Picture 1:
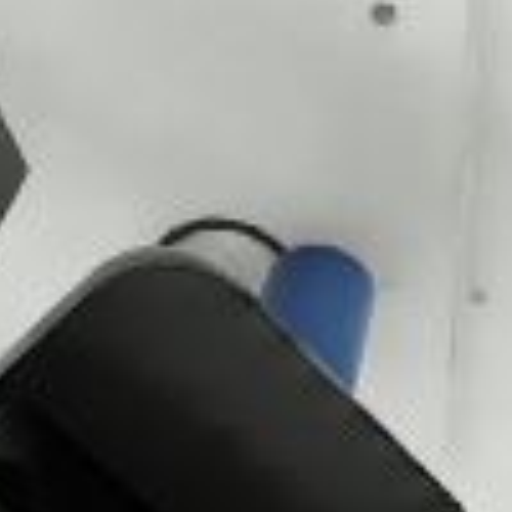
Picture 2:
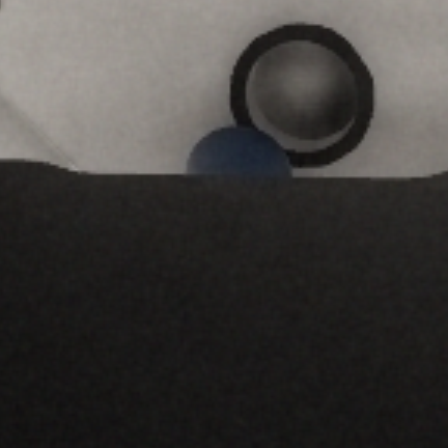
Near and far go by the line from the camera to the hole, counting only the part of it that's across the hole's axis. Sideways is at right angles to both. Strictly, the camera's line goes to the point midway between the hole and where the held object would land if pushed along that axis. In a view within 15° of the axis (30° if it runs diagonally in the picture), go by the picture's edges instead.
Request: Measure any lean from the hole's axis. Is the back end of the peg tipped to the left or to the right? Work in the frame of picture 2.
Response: right
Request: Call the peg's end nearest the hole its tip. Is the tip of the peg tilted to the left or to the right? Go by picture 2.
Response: The tip is tilted to the left.
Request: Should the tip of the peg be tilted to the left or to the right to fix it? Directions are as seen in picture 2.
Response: The tip should be tilted to the right.
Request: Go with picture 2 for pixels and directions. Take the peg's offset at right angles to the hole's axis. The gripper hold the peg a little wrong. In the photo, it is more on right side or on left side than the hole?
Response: Left side
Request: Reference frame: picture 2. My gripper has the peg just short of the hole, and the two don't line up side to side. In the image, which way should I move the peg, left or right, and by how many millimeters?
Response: Right, 2.2 mm
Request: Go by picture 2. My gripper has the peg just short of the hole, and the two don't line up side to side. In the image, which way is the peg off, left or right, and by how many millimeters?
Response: Left, 2.2 mm
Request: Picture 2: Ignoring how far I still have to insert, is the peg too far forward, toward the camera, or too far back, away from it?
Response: It's too far back.
